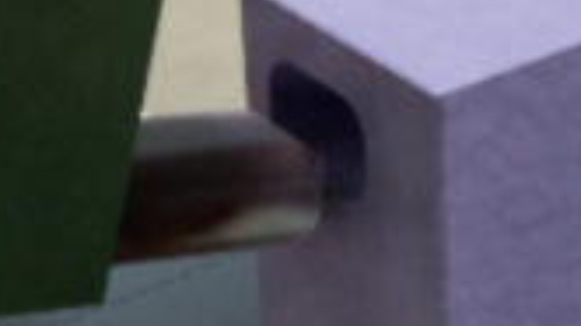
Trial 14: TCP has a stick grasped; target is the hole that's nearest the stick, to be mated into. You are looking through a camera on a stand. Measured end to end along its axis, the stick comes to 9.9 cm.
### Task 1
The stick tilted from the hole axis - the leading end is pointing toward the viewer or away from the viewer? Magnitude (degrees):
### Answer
8.4° away
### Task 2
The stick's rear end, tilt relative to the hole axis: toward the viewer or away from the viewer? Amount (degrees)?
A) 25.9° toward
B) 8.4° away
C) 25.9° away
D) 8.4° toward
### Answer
D
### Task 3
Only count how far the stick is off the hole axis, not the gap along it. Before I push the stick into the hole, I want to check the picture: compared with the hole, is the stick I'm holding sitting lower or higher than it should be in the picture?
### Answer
lower
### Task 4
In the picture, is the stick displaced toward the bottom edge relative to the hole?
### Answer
Yes
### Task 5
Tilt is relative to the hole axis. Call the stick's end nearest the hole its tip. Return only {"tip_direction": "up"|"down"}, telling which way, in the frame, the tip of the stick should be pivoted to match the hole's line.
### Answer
{"tip_direction": "up"}
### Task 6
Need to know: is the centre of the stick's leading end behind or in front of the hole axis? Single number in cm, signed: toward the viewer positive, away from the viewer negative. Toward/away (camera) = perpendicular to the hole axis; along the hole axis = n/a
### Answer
-0.43
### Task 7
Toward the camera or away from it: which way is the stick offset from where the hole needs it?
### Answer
Away
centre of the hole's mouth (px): (316, 130)
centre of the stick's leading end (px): (292, 173)
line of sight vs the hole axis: 61.4°
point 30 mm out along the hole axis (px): (58, 225)
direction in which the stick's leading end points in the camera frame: [0.85, -0.07, 0.52]
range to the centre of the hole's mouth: 24.6 cm
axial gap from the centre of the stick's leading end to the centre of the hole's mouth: 0.20 cm
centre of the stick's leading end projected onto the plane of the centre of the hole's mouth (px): (309, 167)
